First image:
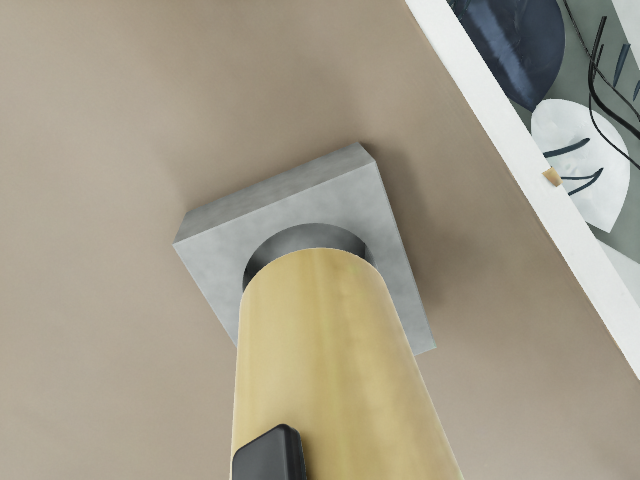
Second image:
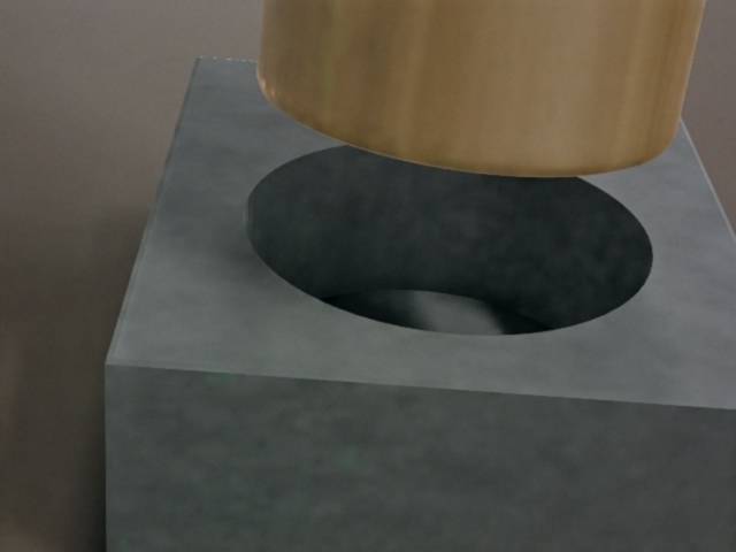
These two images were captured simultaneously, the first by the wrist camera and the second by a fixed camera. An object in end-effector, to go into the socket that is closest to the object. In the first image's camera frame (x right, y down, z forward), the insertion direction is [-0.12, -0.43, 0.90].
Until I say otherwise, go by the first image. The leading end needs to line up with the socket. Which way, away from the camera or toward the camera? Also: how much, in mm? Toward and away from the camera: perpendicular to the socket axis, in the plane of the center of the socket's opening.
Away, 3.9 mm
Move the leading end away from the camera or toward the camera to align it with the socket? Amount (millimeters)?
Away, 3.9 mm
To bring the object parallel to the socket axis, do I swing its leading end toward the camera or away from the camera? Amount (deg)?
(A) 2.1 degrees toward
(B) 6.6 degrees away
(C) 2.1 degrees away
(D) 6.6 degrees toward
B
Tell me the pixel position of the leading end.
[315, 307]
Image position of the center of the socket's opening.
[312, 286]
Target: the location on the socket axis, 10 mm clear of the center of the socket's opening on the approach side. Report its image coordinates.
[313, 295]
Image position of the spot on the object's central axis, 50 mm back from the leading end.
[327, 381]
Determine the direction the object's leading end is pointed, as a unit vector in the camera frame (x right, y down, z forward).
[-0.12, -0.53, 0.84]
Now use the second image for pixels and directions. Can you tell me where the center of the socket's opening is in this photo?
[447, 225]
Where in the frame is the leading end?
[462, 108]
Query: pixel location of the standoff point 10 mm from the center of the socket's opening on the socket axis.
[453, 182]
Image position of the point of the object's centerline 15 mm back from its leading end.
[474, 32]
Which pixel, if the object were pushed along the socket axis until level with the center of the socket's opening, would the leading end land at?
[446, 234]
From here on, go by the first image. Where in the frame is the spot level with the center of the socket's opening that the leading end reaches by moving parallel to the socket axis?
[310, 281]
